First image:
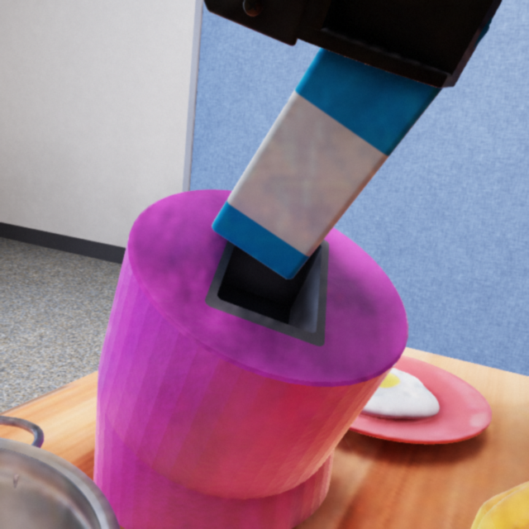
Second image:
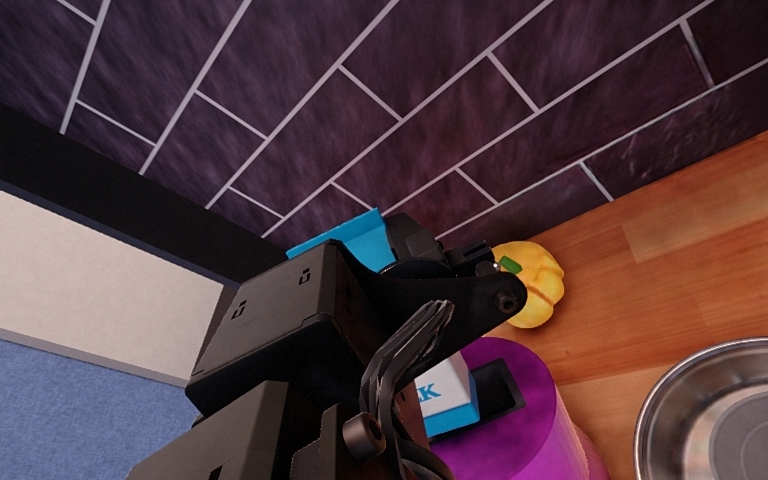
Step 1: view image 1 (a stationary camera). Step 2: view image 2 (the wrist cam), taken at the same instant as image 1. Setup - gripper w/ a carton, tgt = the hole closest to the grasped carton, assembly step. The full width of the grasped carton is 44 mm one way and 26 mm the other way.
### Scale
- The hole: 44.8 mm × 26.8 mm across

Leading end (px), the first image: (268,224)
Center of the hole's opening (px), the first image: (276,267)
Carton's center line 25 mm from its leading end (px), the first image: (313,157)
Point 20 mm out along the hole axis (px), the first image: (302,210)
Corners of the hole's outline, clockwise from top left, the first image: (245,215), (322,244), (316,334), (215,297)
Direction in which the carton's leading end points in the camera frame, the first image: [-0.50, 0.69, 0.52]
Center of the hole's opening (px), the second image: (460,401)
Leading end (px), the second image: (432,416)
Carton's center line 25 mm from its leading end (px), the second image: (407,370)
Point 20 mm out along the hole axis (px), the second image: (443,371)
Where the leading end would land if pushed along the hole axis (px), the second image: (436,423)
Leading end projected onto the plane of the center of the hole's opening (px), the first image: (262,237)
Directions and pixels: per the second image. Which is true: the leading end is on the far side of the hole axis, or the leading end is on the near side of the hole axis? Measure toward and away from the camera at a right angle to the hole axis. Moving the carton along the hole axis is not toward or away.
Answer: Near side
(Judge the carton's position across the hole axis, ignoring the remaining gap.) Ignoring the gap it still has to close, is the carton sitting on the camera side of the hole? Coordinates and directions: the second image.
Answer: Yes
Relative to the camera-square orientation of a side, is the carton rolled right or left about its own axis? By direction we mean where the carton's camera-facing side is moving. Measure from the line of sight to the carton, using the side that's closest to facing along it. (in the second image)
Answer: Left
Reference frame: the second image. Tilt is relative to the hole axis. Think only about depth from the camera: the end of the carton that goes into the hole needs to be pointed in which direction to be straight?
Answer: Away from the camera
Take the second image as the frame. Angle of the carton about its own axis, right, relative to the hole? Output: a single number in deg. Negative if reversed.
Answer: -7
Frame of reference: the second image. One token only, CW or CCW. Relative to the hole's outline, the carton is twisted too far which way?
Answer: CW
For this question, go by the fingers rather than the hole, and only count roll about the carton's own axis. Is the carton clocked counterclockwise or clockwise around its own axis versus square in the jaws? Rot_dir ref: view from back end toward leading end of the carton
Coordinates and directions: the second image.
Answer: Clockwise
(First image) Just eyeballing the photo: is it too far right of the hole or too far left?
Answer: It's too far left.
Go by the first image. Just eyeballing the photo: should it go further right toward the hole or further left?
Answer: It should go further right.
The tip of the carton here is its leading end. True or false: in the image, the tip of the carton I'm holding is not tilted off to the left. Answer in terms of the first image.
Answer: False
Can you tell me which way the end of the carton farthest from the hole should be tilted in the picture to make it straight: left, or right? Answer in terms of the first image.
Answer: Left
